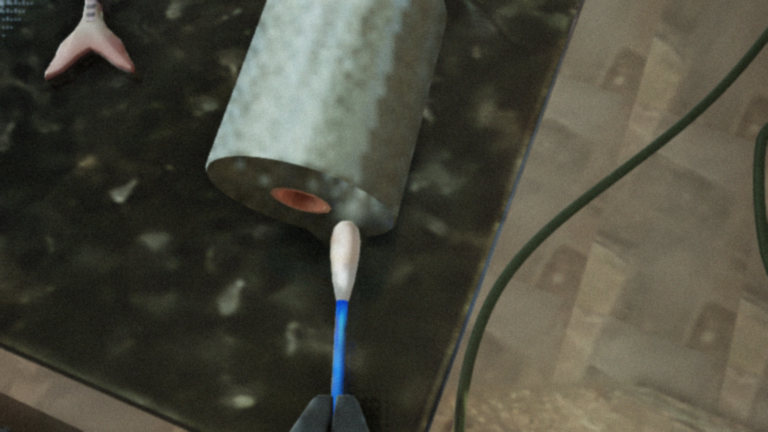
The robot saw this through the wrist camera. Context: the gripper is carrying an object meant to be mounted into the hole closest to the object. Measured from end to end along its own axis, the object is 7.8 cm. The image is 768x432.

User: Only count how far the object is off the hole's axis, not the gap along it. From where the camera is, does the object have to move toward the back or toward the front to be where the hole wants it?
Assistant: front
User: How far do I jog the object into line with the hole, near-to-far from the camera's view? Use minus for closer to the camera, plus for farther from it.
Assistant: -2.4 mm
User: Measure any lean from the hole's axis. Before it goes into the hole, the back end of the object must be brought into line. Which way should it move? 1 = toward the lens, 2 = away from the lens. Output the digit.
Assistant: 2
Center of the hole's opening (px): (300, 201)
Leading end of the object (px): (346, 221)
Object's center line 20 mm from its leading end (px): (341, 319)
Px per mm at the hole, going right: 5.1
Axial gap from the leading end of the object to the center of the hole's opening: 0.7 mm
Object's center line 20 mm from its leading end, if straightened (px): (319, 318)
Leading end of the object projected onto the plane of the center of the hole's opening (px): (347, 218)
